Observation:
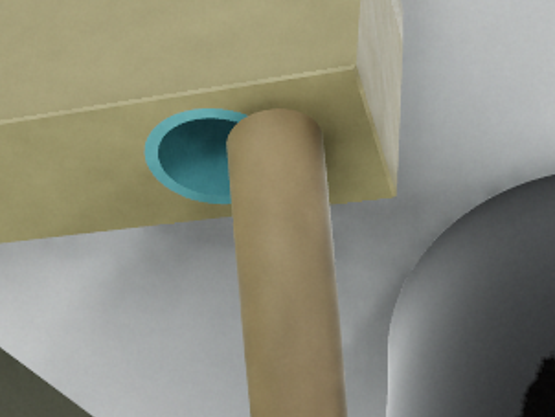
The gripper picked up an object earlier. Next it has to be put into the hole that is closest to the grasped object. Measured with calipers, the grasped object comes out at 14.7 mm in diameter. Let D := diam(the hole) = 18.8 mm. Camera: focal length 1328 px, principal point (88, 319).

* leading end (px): (274, 142)
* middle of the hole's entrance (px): (215, 158)
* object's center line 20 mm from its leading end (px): (283, 244)
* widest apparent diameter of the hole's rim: 117 px
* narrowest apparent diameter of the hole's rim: 76 px
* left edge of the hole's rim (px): (157, 151)
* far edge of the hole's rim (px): (212, 195)
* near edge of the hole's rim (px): (219, 118)
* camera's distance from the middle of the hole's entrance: 21.6 cm
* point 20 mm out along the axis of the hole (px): (201, 257)
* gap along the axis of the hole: 1.9 mm
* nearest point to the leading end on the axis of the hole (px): (214, 167)
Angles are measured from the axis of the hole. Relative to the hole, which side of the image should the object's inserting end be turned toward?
Right
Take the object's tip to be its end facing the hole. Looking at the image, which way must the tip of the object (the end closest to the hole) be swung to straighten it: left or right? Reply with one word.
right
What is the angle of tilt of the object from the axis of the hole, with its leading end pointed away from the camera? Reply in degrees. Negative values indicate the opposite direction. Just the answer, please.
1
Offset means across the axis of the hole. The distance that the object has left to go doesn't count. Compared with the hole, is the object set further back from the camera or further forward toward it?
Further forward
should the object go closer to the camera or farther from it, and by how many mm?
farther from the camera, 7.5 mm
